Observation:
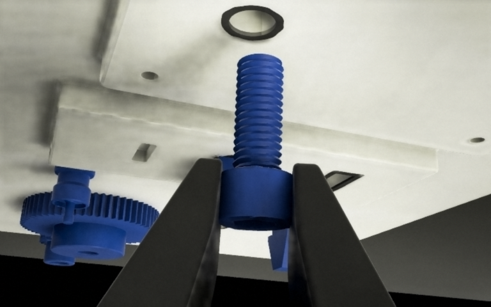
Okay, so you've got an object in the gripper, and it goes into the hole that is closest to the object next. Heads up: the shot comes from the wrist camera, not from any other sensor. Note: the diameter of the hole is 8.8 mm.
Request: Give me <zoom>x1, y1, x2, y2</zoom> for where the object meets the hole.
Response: <zoom>110, 0, 400, 290</zoom>
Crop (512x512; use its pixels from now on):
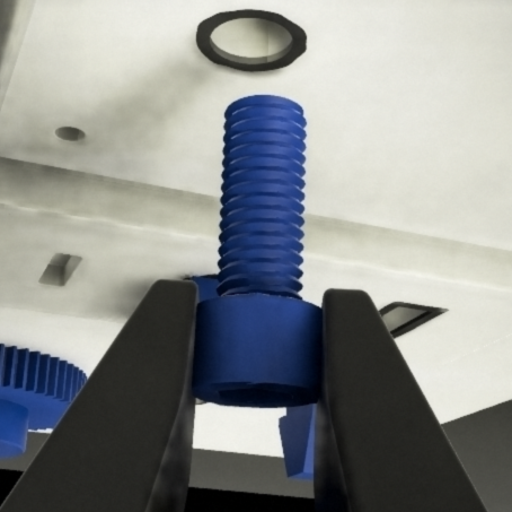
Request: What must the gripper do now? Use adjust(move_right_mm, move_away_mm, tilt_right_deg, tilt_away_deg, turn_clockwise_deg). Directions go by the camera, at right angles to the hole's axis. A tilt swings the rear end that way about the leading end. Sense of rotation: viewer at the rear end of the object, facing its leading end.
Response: adjust(-1.7, 3.7, 0, -3, 0)
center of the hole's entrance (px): (251, 41)
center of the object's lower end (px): (265, 113)
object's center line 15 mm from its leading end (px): (260, 257)
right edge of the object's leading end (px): (306, 114)
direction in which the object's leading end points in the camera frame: [0.04, -0.96, 0.29]
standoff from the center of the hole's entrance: 10.6 mm
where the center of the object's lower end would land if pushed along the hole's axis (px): (268, 22)
